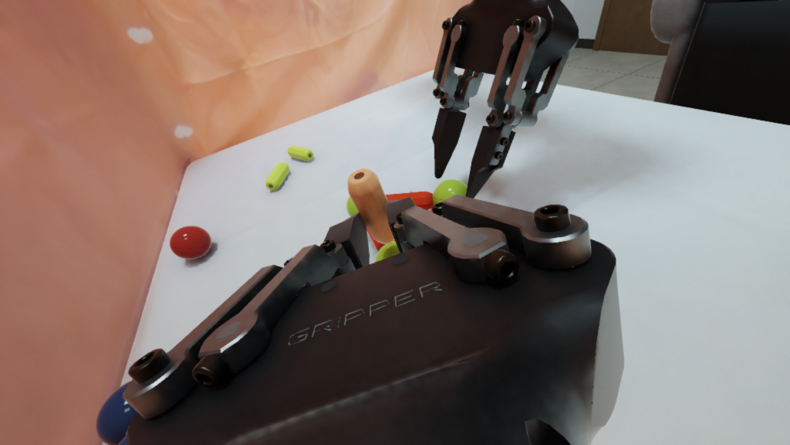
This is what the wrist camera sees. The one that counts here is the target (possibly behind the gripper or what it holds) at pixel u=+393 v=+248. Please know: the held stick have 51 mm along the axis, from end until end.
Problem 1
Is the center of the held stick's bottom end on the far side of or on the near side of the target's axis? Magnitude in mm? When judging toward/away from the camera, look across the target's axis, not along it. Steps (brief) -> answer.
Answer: Leading end at [388, 236], target at [393, 248]
Gap along the axis ≈ 15.3 mm
Pushed straight on, it lands at [393, 251]
Its miss has a component of 2.8 px to the near side
Scale that way ≈ 1.05 px/mm
Offset = 2.8 / 1.05 = 2.7 mm
Answer: 2.7 mm to the near side

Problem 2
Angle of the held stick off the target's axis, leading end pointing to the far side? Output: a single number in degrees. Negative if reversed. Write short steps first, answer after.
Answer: Leading end at [388, 236]
50 mm back along its center line: [359, 176]
If it were straight, that would be at [367, 172]
The difference has a component of 1.2 px to the near side
At about 0.95 px/mm, that's 1.2 / 0.95 = 1.3 mm
Its top leans asin(1.3 / 50) = 1° that way, so its leading end points to the far side
Answer: 1

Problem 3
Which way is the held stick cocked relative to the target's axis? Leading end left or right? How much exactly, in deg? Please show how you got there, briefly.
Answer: Leading end at [388, 236]
50 mm back along its center line: [359, 176]
If it were straight, that would be at [367, 172]
The difference has a component of 9.0 px left
At about 1.88 px/mm, that's 9.0 / 1.88 = 4.8 mm
Its top leans asin(4.8 / 50) = 6° that way, so its leading end points right
Answer: 6° right
